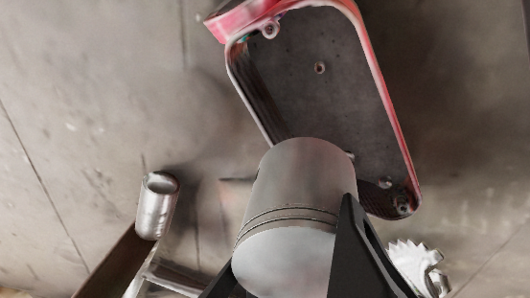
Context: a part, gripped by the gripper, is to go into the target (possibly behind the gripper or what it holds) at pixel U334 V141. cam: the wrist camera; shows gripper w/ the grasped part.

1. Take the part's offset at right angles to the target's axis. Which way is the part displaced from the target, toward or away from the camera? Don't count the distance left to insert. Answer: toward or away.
away
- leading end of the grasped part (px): (306, 178)

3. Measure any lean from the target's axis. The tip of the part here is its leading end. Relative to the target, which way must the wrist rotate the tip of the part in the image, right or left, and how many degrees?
Right, 3 degrees
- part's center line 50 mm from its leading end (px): (302, 235)
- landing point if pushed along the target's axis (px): (309, 158)
